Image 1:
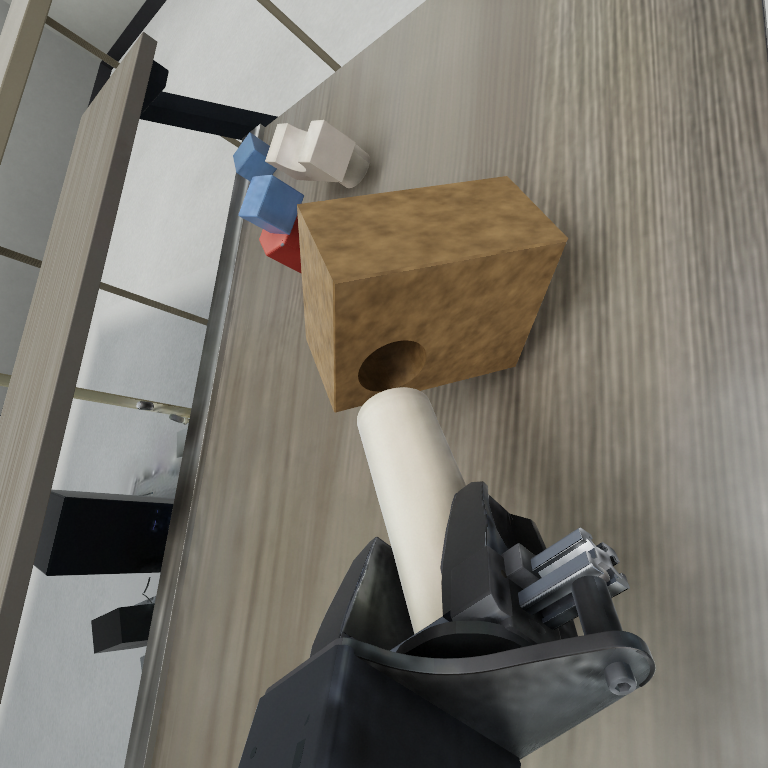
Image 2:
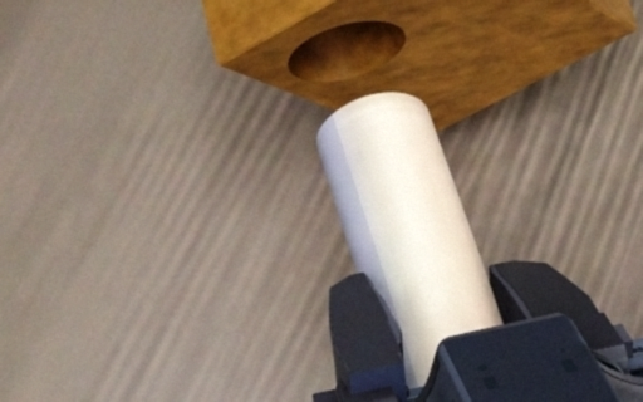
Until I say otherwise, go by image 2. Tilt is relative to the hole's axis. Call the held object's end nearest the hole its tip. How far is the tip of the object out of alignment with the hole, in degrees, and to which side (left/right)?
2 degrees, left

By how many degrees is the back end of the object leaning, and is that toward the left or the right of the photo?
2°, toward the right.

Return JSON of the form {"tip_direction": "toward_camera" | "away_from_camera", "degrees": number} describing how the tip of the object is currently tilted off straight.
{"tip_direction": "away_from_camera", "degrees": 9}

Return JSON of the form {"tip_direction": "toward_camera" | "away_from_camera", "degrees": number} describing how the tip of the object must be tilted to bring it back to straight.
{"tip_direction": "toward_camera", "degrees": 9}

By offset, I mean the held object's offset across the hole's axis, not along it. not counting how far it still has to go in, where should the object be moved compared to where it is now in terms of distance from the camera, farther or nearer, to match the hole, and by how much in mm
farther, 13.5 mm
